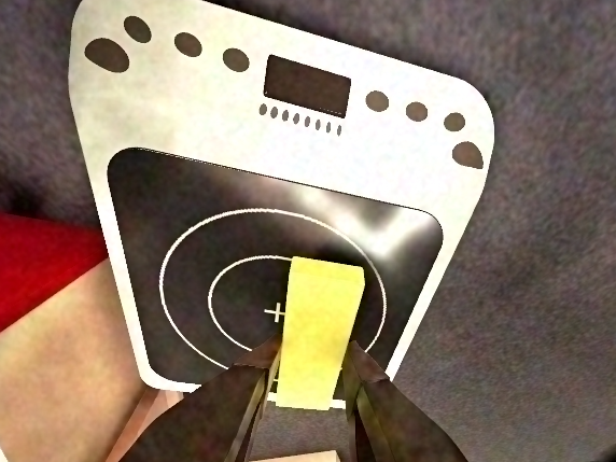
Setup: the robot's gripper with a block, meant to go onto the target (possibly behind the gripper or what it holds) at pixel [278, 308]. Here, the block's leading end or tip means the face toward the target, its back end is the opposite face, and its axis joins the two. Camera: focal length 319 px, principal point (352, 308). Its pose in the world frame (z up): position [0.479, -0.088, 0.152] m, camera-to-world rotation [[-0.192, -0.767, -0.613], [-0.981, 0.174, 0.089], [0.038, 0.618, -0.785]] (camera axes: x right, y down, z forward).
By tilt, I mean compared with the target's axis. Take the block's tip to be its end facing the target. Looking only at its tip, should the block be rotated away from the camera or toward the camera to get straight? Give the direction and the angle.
Away from the camera, 2°
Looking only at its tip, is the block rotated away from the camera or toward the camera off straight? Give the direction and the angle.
Toward the camera, 2°
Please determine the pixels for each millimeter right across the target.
2.2
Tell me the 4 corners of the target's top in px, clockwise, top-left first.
(67, 82), (483, 185), (375, 412), (144, 388)
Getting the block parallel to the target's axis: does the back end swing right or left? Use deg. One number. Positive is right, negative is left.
0
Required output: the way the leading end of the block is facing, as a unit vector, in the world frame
[0.03, -0.01, -1.00]
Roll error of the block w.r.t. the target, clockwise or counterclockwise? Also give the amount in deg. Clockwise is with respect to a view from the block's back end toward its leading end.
1 degree counterclockwise
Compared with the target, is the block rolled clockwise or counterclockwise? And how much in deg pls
1 degree counterclockwise
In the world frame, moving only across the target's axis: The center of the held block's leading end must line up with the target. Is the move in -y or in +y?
+y
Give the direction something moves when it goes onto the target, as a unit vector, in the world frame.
[0.00, 0.00, -1.00]
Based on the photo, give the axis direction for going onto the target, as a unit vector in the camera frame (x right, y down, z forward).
[-0.04, -0.62, 0.79]
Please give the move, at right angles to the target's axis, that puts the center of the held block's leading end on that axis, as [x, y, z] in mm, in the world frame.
[7.7, 16.3, 0.0]
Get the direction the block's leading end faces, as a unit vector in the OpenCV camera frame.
[-0.04, -0.64, 0.77]
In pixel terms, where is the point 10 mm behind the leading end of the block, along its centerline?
(313, 352)
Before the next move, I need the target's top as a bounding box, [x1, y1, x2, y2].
[67, 82, 483, 412]
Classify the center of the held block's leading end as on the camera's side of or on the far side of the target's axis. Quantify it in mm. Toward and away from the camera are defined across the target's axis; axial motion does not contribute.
0 mm
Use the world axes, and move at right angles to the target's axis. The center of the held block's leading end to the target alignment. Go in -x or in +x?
+x
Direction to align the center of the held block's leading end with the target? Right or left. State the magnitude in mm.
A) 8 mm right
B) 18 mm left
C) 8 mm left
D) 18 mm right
B
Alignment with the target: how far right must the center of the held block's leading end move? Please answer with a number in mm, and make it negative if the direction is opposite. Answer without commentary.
-18
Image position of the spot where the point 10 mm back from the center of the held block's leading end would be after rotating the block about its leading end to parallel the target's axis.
(313, 352)
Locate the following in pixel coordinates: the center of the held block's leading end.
(314, 336)
